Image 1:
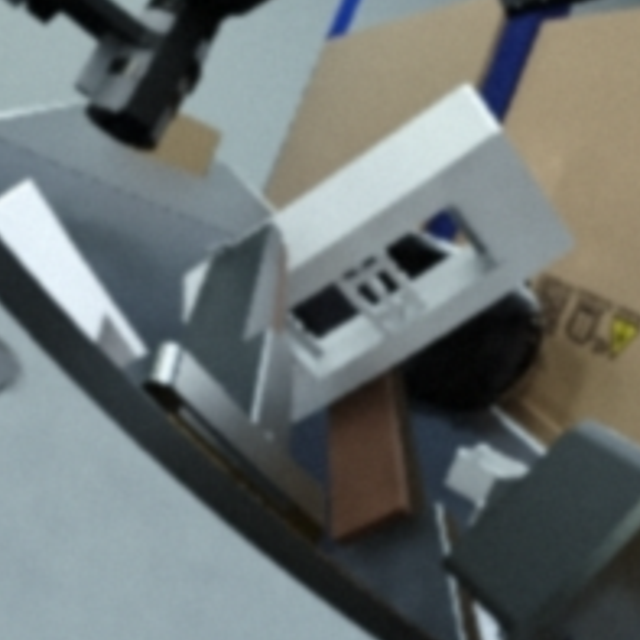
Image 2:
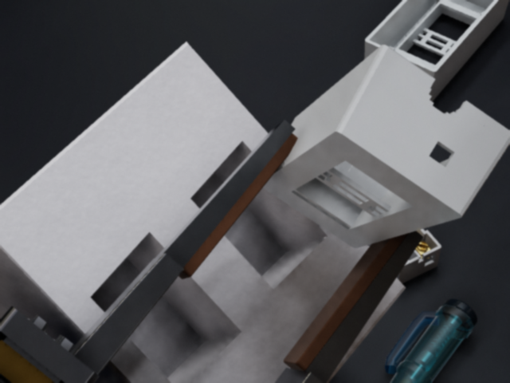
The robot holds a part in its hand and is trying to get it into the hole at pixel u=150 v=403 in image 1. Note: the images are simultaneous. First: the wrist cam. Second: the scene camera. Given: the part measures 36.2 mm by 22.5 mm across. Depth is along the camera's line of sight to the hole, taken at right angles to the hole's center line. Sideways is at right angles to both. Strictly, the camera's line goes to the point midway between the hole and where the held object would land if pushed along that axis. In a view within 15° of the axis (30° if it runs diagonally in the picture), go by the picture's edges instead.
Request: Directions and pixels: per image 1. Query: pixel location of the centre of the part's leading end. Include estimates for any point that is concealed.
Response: (231, 356)

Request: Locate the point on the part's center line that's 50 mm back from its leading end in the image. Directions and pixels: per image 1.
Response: (416, 239)

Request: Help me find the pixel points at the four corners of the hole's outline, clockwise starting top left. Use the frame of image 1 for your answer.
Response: (105, 311), (203, 442), (202, 500), (86, 353)

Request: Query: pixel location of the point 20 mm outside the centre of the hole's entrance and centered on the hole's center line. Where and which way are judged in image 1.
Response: (229, 357)

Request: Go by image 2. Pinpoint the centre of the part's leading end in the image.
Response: (325, 184)

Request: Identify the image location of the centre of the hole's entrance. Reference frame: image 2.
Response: (259, 215)

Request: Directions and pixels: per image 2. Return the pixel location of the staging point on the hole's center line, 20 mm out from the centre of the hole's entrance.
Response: (288, 201)

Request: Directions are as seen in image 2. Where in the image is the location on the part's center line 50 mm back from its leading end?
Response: (383, 154)

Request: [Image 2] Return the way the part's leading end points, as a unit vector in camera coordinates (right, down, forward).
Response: [-0.22, 0.14, 0.97]

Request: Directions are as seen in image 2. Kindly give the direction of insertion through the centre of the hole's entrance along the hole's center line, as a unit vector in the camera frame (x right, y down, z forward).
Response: [-0.41, 0.22, 0.88]

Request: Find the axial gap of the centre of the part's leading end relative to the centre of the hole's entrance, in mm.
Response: 18 mm

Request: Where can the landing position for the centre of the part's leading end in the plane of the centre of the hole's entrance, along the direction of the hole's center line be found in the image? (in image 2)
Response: (298, 198)

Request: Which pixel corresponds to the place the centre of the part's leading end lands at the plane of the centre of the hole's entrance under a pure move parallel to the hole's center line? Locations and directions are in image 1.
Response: (167, 393)

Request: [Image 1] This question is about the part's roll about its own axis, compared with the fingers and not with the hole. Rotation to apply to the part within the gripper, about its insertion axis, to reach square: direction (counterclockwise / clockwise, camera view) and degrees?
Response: clockwise, 6°

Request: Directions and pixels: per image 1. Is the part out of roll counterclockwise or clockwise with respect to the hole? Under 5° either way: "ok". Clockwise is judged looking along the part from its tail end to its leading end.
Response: Counterclockwise

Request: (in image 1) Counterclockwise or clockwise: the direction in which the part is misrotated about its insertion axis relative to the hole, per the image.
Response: counterclockwise

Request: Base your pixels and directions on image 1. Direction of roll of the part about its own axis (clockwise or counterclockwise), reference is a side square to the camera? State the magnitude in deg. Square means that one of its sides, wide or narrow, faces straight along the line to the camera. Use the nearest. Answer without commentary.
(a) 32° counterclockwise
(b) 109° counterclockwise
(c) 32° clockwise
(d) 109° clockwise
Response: a

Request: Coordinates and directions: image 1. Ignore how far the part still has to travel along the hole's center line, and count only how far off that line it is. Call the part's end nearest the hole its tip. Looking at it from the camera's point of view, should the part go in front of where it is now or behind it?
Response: front

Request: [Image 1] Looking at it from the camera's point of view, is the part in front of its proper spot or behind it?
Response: behind

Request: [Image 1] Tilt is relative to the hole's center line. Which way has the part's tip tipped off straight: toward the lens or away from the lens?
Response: Away from the lens, by 13°.

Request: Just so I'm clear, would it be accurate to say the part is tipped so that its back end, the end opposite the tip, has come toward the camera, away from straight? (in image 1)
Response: Yes
